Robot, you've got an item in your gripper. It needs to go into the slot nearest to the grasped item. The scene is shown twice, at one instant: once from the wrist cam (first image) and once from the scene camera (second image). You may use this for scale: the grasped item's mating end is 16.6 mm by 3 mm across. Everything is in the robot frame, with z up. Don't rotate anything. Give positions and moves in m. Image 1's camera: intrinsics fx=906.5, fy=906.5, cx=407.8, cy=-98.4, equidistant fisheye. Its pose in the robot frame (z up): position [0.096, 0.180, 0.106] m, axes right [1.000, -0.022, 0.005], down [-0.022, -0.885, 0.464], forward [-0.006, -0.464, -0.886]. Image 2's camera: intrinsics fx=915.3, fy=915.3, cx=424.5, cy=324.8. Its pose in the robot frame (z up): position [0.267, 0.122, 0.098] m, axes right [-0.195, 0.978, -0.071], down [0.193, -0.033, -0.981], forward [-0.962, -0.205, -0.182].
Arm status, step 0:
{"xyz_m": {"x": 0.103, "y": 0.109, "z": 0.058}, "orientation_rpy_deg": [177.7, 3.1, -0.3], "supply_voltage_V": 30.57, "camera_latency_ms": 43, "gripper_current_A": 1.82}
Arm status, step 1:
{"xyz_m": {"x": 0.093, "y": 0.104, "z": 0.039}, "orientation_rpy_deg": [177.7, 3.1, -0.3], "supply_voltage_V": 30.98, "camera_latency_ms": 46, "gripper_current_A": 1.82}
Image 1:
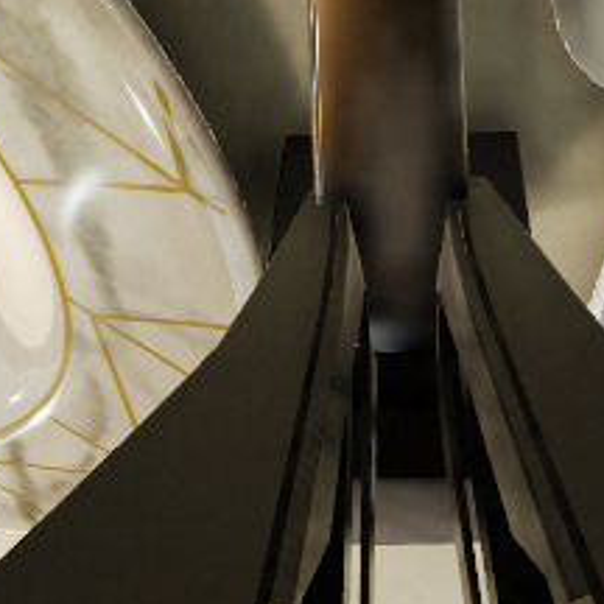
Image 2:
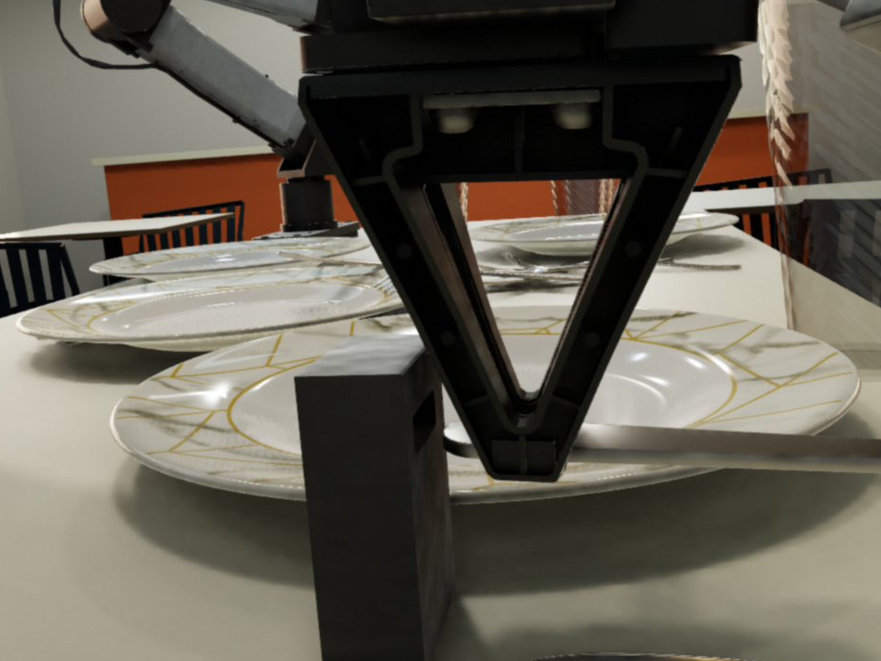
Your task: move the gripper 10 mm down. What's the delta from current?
{"x": 0.000, "y": 0.000, "z": -0.010}
